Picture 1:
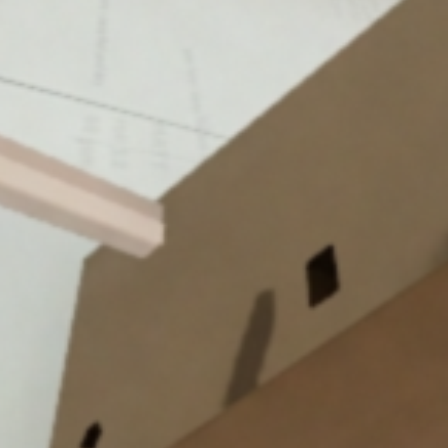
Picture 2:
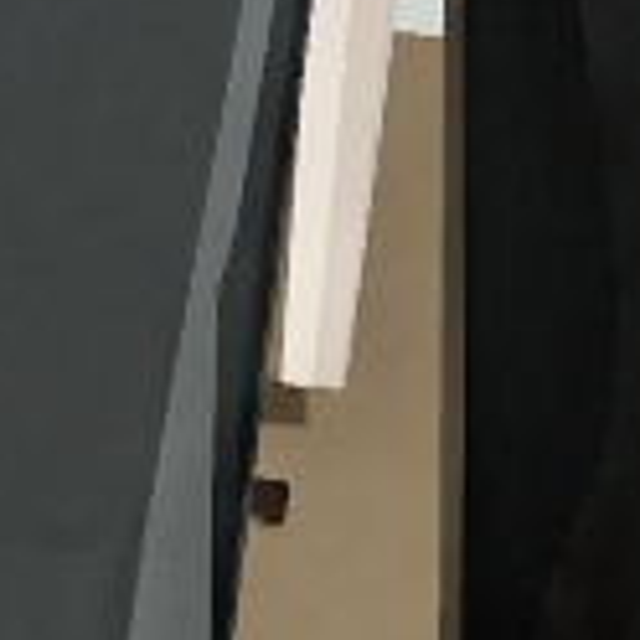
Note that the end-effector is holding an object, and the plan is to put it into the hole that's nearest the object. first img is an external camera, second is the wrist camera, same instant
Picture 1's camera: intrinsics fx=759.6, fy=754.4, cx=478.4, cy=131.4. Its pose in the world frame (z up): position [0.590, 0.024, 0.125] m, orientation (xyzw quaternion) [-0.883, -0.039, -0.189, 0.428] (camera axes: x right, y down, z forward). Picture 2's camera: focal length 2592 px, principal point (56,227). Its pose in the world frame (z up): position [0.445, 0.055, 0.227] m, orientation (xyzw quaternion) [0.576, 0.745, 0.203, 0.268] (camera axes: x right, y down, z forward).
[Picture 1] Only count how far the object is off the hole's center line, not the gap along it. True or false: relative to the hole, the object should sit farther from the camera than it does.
False

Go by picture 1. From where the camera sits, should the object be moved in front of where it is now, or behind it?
in front

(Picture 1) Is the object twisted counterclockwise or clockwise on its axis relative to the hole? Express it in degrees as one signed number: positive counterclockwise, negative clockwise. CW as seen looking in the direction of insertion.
-3
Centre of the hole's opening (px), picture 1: (322,275)
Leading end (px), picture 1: (154,231)
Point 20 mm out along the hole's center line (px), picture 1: (155,191)
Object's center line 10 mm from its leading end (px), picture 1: (54,191)
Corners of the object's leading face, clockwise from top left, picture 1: (147,219), (166,203), (162,245), (142,261)
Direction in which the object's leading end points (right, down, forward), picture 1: [0.63, 0.45, 0.64]
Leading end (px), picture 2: (314,370)
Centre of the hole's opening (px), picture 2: (252,499)
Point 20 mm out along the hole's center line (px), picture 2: (256,433)
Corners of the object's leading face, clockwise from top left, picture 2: (287,347), (349,358), (342,393), (280,381)
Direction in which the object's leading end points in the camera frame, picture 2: [0.05, 0.41, 0.91]
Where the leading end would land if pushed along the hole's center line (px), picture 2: (307,420)
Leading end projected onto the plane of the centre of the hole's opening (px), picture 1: (268,284)

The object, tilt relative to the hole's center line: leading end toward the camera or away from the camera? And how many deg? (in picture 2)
3° toward

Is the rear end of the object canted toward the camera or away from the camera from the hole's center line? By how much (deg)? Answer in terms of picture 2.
3° away
